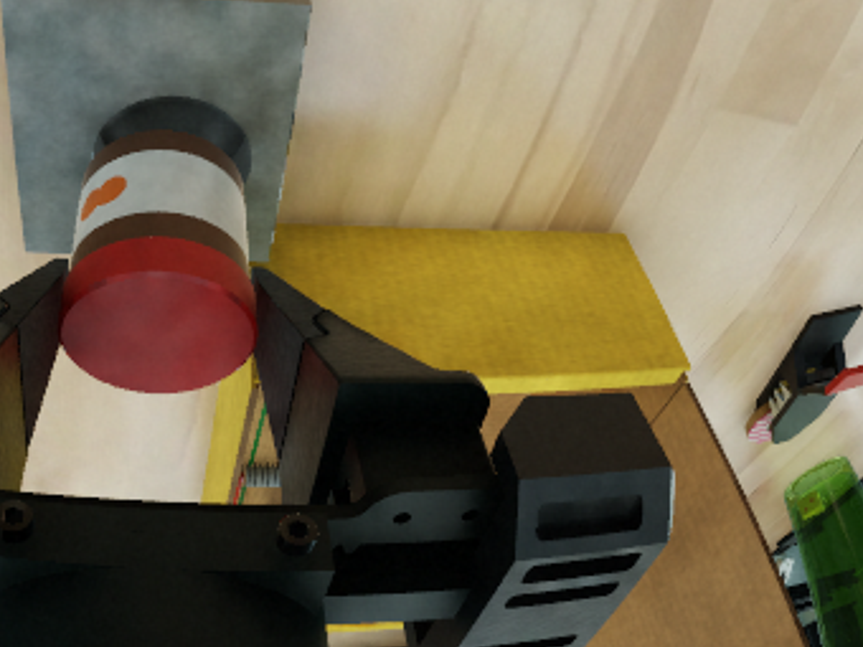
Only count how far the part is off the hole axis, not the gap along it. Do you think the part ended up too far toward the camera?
No
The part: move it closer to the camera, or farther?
Closer
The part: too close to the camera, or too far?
Too far
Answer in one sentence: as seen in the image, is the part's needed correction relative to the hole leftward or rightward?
Its needed correction is rightward.
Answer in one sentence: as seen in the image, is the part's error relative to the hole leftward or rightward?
Its error is leftward.
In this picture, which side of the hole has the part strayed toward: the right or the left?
It has strayed toward the left.
